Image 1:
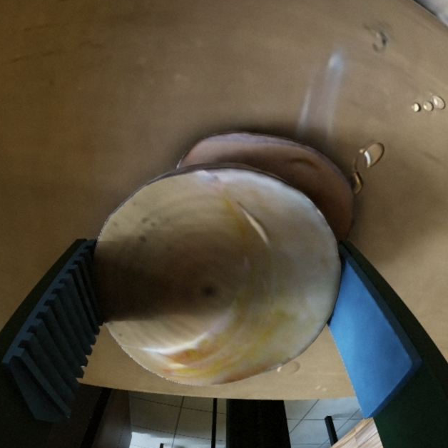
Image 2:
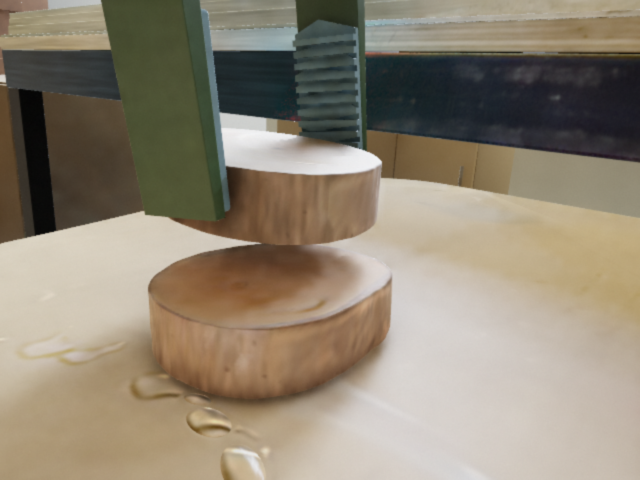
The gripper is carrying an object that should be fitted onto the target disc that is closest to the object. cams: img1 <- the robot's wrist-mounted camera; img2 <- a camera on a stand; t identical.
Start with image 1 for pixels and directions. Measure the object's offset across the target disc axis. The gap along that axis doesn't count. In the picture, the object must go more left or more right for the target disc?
More right
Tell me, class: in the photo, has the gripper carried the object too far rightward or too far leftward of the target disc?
It has carried it too far leftward.
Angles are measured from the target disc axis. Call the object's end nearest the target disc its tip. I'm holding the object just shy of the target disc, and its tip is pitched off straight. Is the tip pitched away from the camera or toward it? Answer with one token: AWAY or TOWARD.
AWAY
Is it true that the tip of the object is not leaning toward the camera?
Yes
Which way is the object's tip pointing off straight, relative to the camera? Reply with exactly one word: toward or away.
away
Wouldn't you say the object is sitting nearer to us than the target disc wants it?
No
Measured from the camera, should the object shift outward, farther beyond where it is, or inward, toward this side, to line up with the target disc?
Inward
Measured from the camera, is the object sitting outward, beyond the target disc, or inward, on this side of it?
Outward
